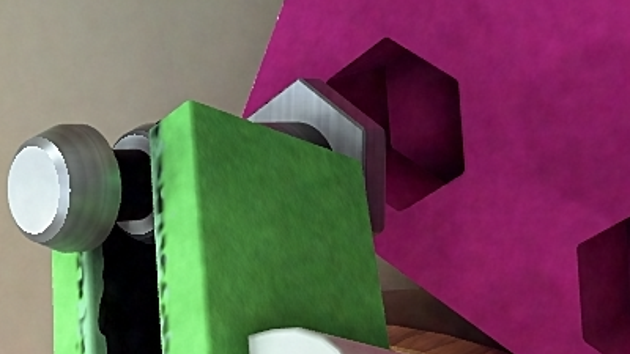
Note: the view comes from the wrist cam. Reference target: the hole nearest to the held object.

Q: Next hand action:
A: Swing the held object's back end 10.4° down in the image and 3.3° toward the camera, pivoting on its leading end. Move the held object 3.1 mm up in the image and 4.8 mm away from the camera. Then slide it straight in.
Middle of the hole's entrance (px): [393, 125]
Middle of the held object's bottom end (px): [325, 174]
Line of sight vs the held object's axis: 41.4°
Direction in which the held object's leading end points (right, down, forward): [0.72, 0.03, 0.69]
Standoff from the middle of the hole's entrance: 23.4 mm
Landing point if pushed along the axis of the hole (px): [431, 138]
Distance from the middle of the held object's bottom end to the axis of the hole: 5.8 mm
